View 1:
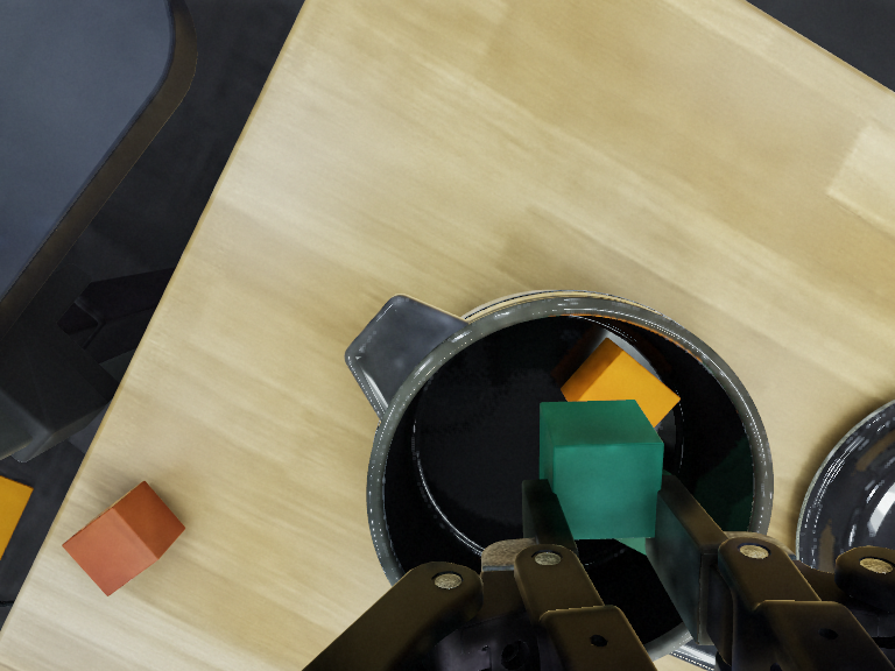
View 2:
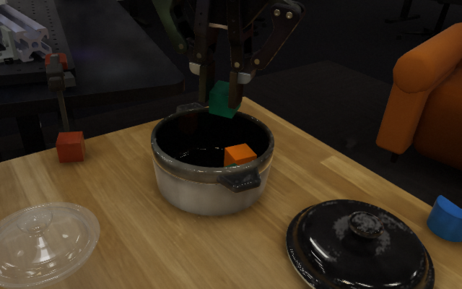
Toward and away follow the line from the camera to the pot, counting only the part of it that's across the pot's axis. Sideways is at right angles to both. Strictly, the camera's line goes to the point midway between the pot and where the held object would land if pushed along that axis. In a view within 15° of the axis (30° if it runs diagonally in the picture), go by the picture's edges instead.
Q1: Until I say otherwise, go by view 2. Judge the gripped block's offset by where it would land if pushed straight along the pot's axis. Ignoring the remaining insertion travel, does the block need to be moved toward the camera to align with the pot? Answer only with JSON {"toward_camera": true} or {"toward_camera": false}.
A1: {"toward_camera": true}
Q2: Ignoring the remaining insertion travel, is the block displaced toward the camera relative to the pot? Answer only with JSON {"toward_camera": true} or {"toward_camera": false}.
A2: {"toward_camera": false}
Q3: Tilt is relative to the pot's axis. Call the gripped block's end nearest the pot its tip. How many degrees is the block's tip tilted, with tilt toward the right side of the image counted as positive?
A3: 3°
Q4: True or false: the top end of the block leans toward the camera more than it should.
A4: True
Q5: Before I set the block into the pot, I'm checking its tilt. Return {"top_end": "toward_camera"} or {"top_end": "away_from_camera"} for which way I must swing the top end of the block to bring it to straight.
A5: {"top_end": "away_from_camera"}
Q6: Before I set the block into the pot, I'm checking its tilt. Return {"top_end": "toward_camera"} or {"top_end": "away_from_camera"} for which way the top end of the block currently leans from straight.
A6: {"top_end": "toward_camera"}
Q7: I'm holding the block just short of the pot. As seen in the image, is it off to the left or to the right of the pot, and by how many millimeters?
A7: To the right, 10.7 mm
